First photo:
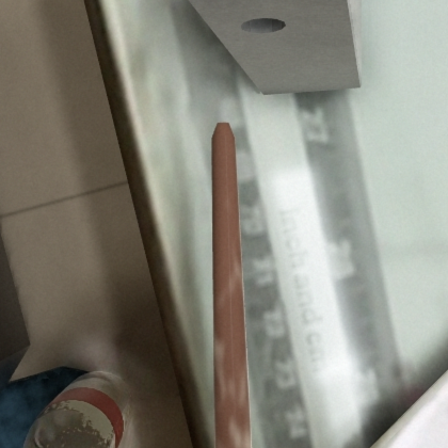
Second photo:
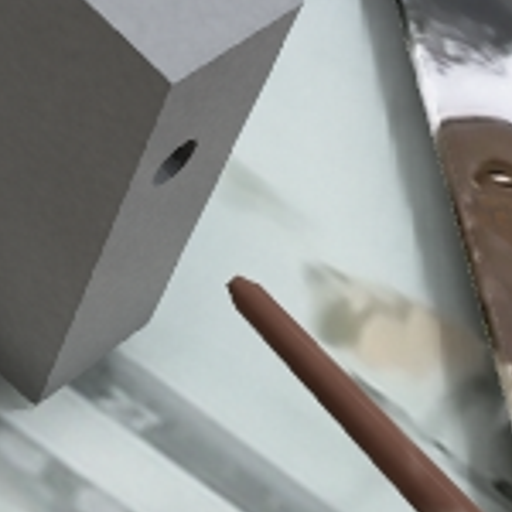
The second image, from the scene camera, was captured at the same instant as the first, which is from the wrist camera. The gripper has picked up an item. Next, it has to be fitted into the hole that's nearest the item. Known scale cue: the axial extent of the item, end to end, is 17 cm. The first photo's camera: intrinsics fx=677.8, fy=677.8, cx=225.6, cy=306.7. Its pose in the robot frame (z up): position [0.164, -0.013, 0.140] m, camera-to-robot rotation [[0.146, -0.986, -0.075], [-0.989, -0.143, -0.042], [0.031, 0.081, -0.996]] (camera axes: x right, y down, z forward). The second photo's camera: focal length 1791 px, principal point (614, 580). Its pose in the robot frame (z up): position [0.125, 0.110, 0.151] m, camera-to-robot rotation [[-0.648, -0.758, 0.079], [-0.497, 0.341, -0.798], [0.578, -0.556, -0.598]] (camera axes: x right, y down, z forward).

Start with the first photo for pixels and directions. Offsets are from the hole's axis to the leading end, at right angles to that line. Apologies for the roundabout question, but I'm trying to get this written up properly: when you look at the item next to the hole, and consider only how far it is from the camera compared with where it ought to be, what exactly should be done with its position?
Move it closer to the camera
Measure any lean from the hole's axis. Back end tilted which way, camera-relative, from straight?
Away from the camera.
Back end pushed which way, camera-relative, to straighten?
Toward the camera.
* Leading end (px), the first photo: (222, 122)
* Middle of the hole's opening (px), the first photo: (263, 25)
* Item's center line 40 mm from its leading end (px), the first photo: (232, 412)
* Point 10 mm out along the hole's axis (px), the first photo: (264, 104)
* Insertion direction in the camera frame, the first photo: [-0.02, -1.00, -0.08]
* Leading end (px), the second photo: (232, 280)
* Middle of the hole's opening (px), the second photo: (174, 163)
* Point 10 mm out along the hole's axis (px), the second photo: (253, 238)
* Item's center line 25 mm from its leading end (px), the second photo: (420, 480)
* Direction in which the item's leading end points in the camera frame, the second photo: [-0.67, -0.73, -0.12]
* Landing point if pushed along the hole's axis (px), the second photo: (135, 187)
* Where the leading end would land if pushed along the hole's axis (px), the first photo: (220, 29)
